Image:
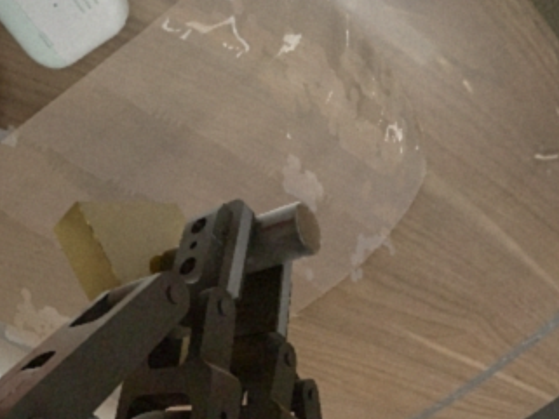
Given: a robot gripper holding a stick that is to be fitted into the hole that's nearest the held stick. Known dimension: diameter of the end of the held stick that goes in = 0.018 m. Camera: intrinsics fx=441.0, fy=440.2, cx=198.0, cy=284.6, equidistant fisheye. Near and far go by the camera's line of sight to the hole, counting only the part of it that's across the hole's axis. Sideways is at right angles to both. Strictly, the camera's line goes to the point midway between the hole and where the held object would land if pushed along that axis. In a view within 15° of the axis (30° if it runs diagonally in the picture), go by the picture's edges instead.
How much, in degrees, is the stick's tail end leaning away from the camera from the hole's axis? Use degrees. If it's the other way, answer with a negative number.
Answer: -12
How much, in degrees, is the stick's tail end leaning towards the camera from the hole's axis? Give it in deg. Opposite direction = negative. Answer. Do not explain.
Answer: 12
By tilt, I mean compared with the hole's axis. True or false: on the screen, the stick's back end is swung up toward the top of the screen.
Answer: False
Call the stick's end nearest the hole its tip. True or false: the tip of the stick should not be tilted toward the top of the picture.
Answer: True
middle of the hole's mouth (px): (168, 275)
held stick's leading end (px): (174, 270)
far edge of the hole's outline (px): (178, 267)
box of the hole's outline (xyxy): [149, 255, 186, 297]
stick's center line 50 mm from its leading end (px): (279, 236)
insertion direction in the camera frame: [-0.69, 0.51, 0.50]
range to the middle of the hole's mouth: 18.1 cm
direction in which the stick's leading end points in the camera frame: [-0.74, 0.21, 0.63]
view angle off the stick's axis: 48°
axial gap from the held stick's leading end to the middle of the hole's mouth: 4.0 mm
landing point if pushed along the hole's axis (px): (167, 276)
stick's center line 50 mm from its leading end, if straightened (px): (268, 196)
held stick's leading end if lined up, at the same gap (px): (174, 270)
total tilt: 19°
